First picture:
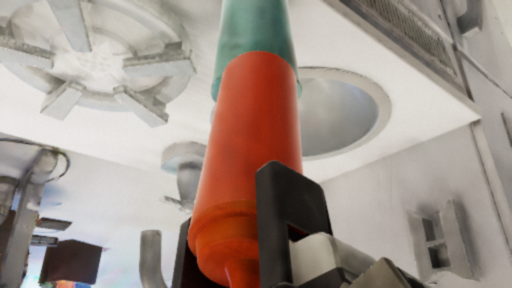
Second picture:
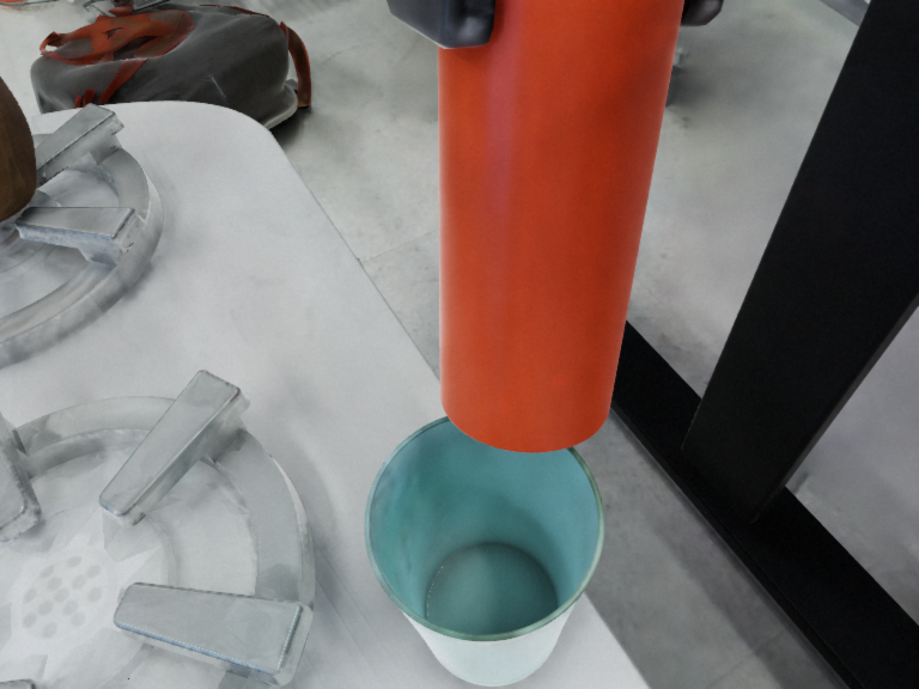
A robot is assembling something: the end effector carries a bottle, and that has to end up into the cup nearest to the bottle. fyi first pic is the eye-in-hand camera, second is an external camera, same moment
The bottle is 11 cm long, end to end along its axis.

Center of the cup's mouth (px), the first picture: (256,94)
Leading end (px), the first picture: (259,83)
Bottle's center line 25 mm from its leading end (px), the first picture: (256,118)
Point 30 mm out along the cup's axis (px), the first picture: (257,146)
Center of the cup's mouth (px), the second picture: (482,513)
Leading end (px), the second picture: (524,397)
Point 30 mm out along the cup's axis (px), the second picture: (476,439)
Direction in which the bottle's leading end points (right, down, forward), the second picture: [-0.02, 0.83, 0.55]
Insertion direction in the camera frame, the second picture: [0.06, 0.60, 0.80]
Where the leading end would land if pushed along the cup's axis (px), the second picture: (523,421)
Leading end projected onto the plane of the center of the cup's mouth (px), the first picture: (258,67)
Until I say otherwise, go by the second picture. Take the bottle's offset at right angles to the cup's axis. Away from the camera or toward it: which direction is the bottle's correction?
Toward the camera.
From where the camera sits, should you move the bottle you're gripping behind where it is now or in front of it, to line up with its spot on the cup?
In front
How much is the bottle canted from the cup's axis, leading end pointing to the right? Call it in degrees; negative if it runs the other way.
-4
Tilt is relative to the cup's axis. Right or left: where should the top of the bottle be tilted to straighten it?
left
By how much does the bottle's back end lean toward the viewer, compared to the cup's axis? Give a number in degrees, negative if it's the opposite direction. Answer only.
-20
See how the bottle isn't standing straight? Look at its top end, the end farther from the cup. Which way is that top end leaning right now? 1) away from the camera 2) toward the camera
1
